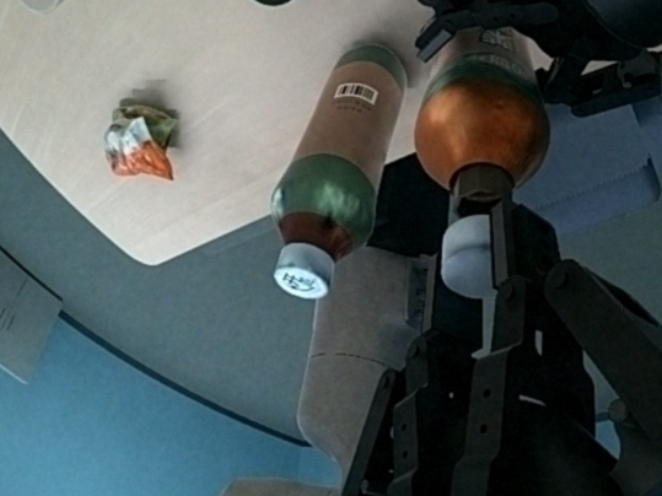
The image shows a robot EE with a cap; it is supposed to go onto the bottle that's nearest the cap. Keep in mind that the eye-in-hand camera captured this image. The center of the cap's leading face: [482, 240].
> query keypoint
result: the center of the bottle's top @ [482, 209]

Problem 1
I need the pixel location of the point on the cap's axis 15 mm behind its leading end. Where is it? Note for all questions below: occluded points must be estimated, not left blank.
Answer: [483, 271]
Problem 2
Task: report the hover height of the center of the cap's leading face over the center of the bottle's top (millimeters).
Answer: 16.1 mm
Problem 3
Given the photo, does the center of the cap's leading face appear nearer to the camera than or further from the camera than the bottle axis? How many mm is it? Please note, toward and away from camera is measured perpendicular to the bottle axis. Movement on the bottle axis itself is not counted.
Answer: nearer, 0.1 mm
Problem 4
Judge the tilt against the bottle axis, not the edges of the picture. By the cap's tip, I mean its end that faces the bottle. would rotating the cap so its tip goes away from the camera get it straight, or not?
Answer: no
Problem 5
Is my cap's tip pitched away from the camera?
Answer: Yes.
